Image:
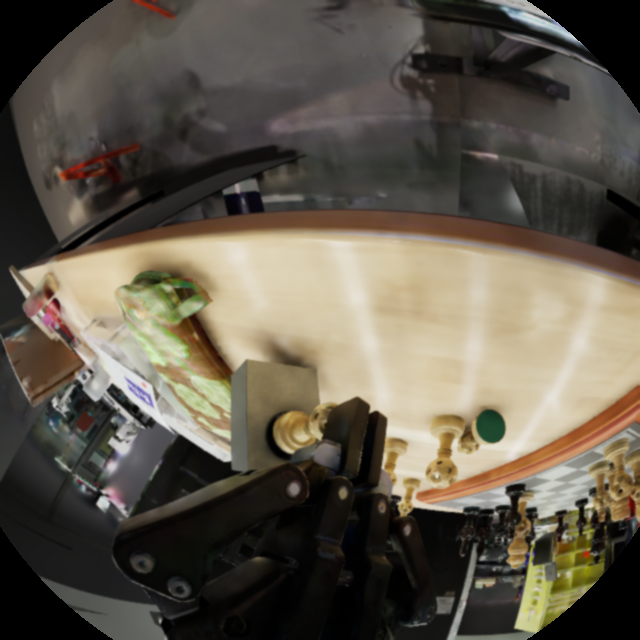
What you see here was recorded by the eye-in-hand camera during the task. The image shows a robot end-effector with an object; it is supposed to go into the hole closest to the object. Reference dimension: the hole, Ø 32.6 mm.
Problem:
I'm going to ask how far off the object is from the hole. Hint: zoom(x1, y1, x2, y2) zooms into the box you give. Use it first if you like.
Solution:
zoom(240, 370, 340, 470)
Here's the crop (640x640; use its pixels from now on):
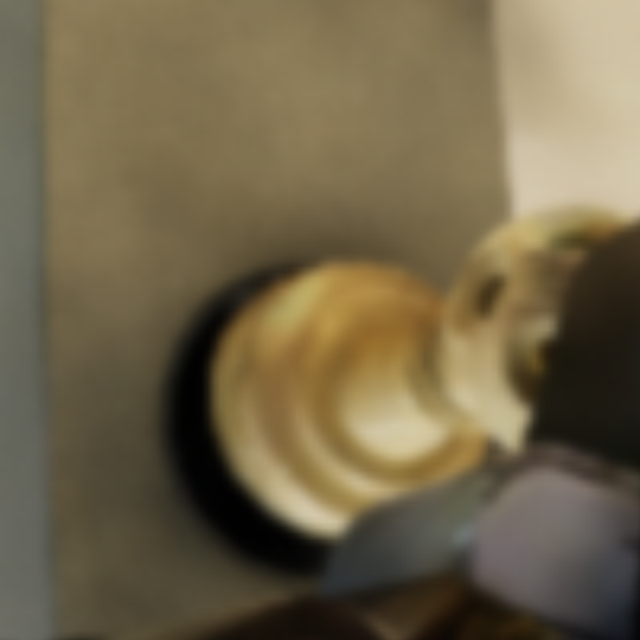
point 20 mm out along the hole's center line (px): [411, 404]
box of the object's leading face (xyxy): [210, 271, 455, 539]

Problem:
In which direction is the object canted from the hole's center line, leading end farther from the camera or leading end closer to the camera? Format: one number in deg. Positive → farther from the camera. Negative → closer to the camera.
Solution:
-1
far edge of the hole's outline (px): [446, 394]
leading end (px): [337, 404]

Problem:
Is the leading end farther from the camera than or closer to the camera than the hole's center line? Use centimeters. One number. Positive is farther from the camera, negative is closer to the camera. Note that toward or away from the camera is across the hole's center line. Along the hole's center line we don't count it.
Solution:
0.17
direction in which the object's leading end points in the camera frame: [-0.56, 0.47, 0.68]
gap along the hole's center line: 0.25 cm
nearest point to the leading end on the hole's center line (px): [327, 423]
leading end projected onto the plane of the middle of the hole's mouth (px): [326, 407]
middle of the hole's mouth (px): [316, 426]
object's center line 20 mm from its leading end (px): [438, 377]
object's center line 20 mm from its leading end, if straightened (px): [434, 380]
